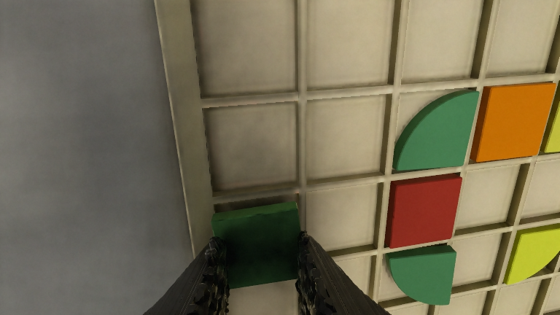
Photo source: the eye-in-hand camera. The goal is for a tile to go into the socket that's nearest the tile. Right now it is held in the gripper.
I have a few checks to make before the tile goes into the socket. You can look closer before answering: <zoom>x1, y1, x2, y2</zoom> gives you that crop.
<zoom>200, 155, 360, 315</zoom>
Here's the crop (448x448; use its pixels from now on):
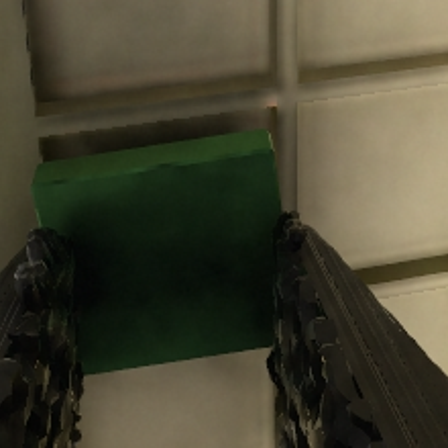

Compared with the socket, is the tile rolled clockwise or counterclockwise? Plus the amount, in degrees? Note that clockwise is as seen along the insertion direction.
Counterclockwise, 6.1°

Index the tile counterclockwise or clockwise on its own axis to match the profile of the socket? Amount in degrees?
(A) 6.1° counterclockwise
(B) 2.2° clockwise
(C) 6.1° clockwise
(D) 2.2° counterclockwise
C

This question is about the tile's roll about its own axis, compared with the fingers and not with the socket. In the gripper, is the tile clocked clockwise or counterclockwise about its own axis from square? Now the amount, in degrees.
Counterclockwise, 8.0°

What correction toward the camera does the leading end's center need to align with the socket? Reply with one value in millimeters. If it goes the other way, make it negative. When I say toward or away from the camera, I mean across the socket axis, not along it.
0

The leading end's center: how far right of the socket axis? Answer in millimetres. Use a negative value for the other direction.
0

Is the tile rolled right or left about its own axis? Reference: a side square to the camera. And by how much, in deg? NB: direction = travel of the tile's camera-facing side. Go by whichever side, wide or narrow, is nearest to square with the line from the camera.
Left, 9.5°

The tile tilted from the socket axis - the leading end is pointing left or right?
Right

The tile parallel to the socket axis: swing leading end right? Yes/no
No
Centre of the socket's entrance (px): (166, 224)
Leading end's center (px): (171, 242)
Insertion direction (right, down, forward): [-0.20, -0.33, 0.92]
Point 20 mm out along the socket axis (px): (194, 342)
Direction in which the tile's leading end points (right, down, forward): [-0.06, -0.34, 0.94]
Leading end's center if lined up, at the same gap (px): (170, 240)
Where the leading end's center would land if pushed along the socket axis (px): (167, 227)
